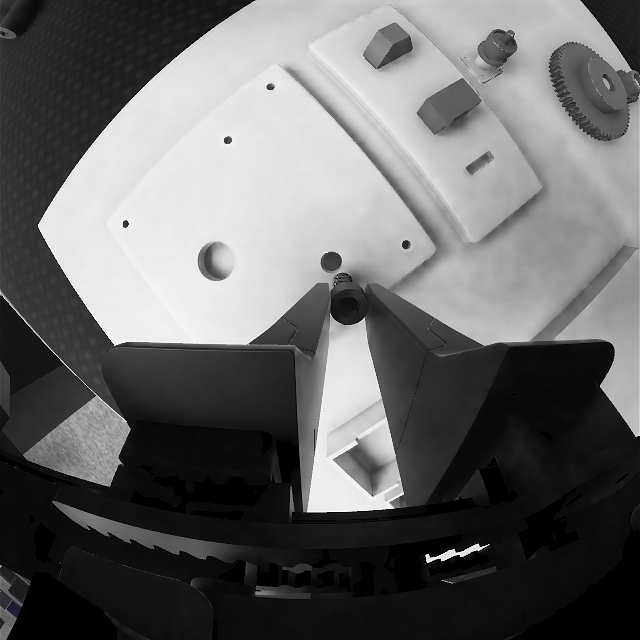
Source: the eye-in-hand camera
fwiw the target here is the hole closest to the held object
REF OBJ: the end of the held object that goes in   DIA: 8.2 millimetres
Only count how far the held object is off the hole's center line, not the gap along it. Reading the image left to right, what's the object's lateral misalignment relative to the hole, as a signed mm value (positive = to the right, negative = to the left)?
+4 mm

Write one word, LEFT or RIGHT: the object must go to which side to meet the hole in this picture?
LEFT

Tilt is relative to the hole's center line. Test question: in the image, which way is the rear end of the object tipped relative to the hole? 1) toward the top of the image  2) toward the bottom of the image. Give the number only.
2

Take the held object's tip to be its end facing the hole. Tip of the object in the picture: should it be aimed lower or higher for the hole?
lower

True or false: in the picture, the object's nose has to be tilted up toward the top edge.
False

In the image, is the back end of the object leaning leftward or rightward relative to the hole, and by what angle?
Rightward, 3°

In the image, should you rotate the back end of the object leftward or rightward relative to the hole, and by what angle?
Leftward, 3°

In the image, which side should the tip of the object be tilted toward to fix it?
Right

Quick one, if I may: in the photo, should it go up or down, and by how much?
Up, 8 mm

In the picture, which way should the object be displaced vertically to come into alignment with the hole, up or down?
Up
